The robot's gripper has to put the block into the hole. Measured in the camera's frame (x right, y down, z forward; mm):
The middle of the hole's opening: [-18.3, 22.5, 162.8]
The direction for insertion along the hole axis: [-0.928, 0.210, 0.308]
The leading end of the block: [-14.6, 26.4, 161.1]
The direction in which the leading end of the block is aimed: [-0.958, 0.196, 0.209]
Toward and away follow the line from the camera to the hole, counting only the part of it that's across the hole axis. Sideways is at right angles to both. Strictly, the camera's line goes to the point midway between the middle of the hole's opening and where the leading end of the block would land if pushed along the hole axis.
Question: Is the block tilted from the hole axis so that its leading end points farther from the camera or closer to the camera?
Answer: Closer

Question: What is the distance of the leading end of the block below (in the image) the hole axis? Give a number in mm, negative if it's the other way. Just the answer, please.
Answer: 4.7

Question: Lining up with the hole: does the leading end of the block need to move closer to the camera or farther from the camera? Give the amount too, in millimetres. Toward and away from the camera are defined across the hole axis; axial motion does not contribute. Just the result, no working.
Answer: 0.1 mm farther
